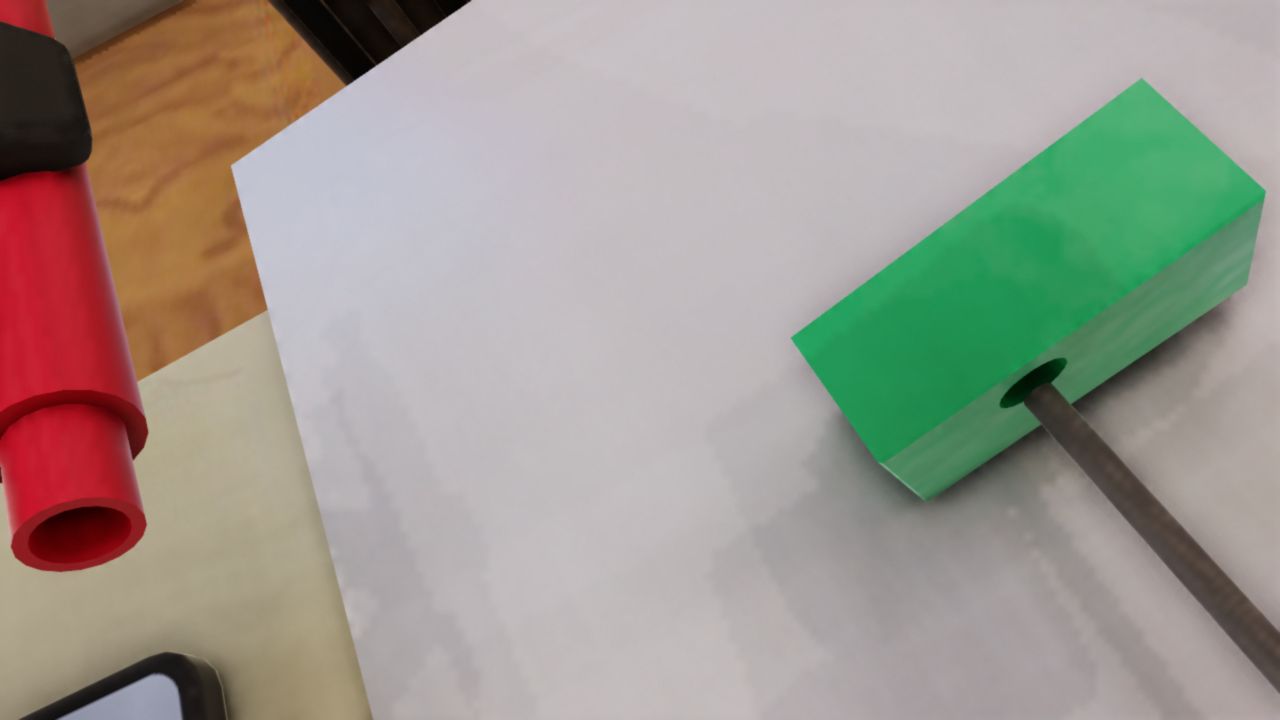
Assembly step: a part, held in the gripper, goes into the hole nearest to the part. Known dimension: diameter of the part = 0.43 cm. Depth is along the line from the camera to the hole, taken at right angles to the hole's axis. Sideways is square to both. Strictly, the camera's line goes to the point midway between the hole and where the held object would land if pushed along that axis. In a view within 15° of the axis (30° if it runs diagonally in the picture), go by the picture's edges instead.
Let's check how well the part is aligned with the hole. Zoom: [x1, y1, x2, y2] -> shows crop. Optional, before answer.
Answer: [900, 260, 1190, 550]
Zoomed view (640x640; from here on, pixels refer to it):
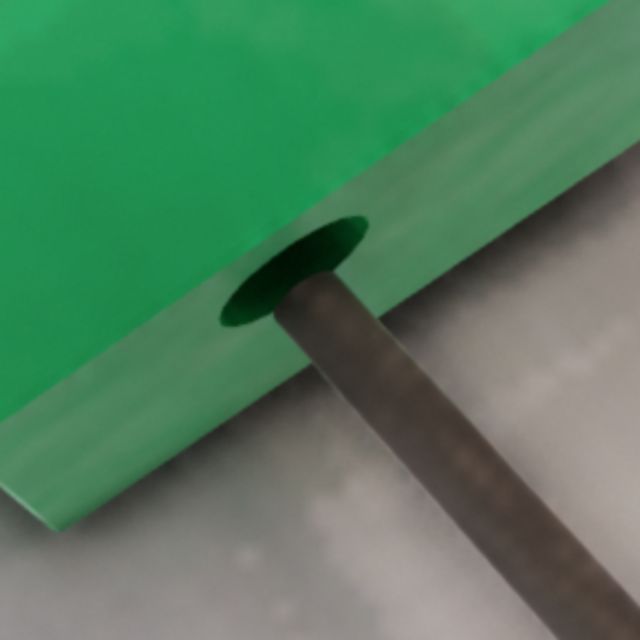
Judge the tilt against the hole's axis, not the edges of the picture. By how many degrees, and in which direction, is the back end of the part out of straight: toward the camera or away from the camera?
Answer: 7°, toward the camera
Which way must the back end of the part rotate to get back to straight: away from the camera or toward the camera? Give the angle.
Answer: Away from the camera, 7°
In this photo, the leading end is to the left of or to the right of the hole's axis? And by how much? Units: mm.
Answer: 0.4 mm left
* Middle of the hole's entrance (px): [293, 272]
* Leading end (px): [305, 296]
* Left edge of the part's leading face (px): [274, 320]
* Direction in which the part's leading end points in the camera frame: [-0.42, -0.70, 0.58]
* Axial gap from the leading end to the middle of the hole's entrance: 1.4 mm
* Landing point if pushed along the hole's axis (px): [289, 278]
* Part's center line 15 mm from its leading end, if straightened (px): [475, 503]
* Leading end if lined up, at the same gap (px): [309, 290]
